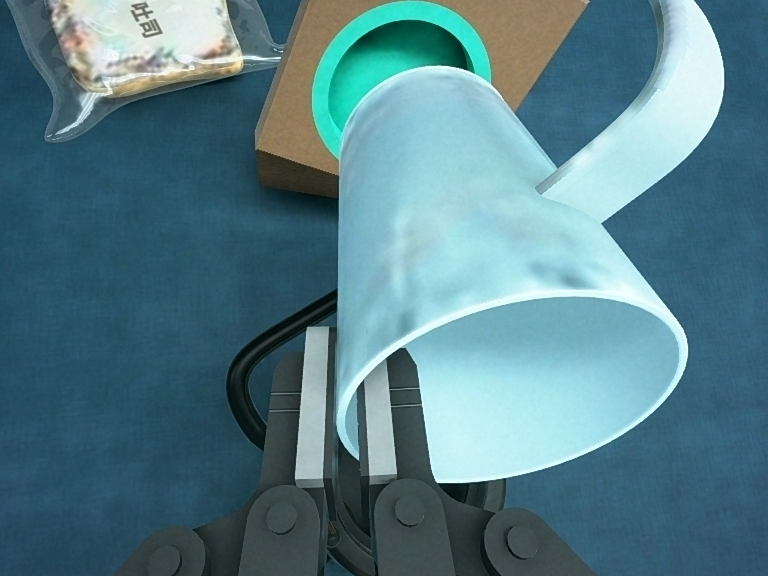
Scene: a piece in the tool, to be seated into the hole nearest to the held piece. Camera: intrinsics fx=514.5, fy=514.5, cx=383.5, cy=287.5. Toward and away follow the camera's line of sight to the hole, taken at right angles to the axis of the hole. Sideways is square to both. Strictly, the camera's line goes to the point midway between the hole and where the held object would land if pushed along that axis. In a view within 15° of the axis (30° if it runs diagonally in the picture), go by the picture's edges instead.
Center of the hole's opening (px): [403, 100]
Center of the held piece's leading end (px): [426, 152]
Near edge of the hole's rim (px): [370, 30]
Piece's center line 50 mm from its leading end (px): [456, 244]
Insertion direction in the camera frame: [-0.19, -0.70, 0.69]
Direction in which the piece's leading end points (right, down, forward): [-0.12, -0.72, 0.68]
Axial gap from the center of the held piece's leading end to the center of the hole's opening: 48 mm
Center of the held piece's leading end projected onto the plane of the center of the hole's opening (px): [398, 93]
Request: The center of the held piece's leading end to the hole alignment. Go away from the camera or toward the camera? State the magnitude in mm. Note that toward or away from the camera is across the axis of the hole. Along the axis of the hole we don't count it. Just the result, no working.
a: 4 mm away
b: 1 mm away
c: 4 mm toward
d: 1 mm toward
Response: a
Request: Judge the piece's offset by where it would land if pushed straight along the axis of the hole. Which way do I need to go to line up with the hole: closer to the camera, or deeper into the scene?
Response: Deeper into the scene.
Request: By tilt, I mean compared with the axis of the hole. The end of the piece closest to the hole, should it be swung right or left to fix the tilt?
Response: It should be swung left.
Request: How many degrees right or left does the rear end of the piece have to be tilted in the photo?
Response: 4° right.
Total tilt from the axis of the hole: 4°
